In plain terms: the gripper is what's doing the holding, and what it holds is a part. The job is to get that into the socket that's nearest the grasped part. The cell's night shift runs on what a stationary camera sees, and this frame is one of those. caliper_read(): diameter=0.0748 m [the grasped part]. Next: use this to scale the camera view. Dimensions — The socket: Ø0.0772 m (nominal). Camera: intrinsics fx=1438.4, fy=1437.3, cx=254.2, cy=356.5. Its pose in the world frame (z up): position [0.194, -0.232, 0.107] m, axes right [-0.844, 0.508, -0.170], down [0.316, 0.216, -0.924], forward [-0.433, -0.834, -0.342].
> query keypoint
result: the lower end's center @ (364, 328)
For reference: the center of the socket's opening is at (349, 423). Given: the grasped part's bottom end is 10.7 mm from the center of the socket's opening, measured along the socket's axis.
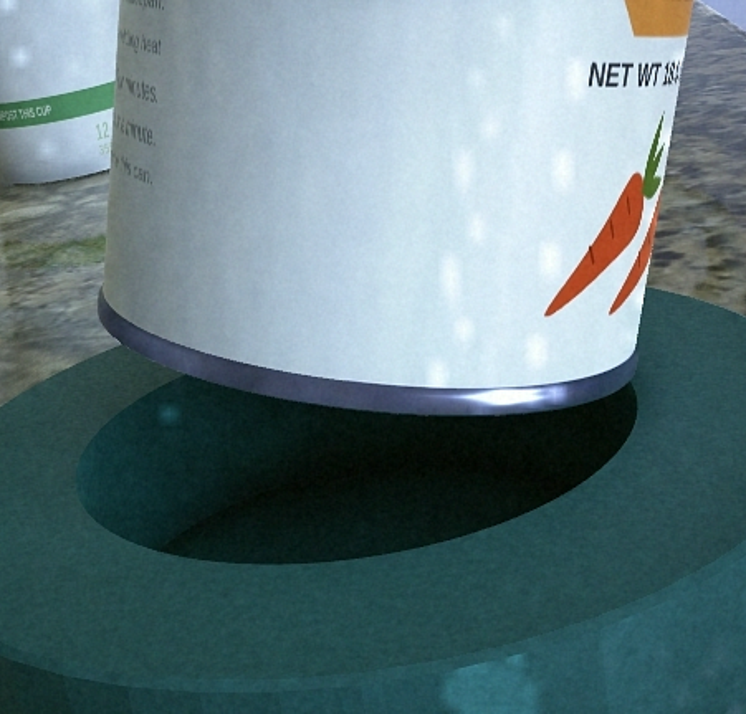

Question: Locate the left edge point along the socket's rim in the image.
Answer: (77, 465)
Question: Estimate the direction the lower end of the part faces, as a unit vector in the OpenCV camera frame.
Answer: [-0.08, 0.96, 0.28]
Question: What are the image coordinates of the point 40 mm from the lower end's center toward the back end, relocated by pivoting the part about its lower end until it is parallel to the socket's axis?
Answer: (320, 44)
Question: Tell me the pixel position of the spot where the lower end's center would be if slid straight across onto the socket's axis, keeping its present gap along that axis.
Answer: (338, 351)
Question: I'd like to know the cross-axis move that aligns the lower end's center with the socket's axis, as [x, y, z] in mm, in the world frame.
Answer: [7.6, 4.5, 0.0]
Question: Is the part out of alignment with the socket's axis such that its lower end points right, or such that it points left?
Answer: left
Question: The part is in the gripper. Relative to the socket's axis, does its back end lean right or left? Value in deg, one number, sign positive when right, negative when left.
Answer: 15
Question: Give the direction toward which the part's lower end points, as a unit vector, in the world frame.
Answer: [0.25, -0.07, -0.97]
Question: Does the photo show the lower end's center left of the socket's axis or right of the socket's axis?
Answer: right
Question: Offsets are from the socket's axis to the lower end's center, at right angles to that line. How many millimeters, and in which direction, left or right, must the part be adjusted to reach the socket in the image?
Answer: 4 mm, left
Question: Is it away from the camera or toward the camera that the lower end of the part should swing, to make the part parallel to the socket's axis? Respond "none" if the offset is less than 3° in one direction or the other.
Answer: away
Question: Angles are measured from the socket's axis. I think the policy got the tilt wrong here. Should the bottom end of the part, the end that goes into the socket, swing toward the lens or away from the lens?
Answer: away
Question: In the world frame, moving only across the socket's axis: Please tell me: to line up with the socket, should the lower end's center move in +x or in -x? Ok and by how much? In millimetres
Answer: +x, 8 mm
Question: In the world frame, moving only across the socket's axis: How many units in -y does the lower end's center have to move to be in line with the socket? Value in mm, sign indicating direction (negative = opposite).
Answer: -5
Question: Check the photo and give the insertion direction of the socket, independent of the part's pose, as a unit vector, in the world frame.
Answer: [0.00, 0.00, -1.00]
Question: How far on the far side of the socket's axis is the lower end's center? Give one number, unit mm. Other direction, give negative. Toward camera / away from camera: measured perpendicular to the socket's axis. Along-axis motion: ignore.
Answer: 8
